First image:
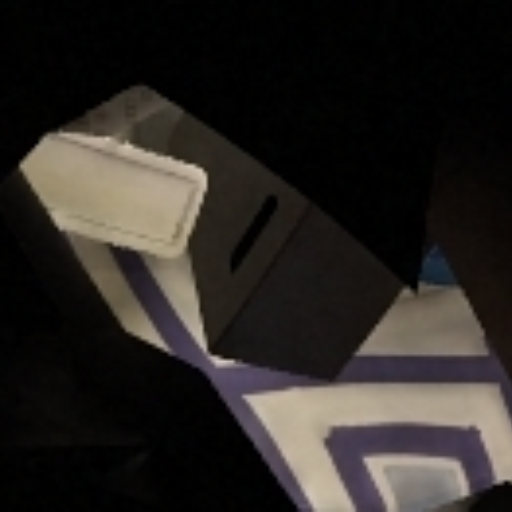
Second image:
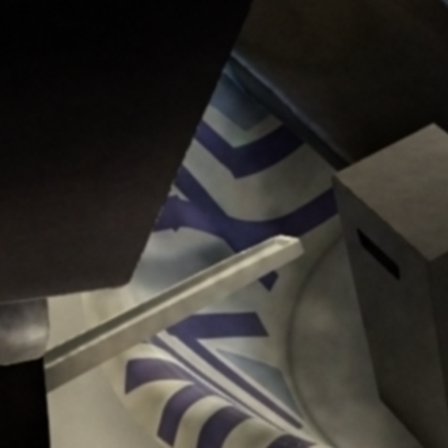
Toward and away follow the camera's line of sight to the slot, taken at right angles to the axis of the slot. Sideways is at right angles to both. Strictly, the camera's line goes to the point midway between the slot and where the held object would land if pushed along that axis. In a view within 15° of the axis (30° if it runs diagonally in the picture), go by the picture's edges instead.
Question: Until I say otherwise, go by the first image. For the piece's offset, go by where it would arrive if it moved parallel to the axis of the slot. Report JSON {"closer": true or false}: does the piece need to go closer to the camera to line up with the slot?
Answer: {"closer": false}

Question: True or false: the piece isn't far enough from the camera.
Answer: True

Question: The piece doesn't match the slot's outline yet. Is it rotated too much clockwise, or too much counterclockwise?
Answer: It's rotated too much counterclockwise.

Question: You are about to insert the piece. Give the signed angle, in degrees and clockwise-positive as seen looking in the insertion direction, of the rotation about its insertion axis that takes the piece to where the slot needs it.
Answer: +28°
